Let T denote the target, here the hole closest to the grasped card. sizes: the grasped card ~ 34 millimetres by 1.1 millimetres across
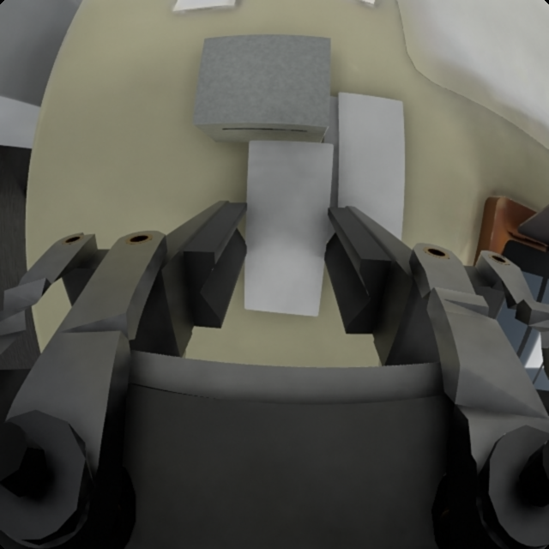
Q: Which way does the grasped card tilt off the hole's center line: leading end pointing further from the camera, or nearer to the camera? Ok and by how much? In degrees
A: Nearer, 3°

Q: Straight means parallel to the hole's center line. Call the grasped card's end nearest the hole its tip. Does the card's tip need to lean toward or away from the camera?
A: It needs to lean away from the camera.

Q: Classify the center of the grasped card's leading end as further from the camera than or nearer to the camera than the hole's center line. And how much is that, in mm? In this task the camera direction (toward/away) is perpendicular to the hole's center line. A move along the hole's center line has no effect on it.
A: Nearer, 0.5 mm
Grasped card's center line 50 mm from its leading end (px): [284, 260]
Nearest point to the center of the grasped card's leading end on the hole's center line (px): [263, 140]
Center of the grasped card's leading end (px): [291, 141]
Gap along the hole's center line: 4.8 mm
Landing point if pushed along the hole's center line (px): [291, 130]

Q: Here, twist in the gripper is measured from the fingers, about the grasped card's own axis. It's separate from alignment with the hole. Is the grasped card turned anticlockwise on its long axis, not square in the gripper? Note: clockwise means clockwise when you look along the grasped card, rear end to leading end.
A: Yes

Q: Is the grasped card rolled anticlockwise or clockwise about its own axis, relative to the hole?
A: Anticlockwise

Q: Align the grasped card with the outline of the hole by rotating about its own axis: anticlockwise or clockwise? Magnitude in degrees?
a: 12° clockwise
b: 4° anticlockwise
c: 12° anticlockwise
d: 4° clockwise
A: d
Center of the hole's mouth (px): [264, 129]
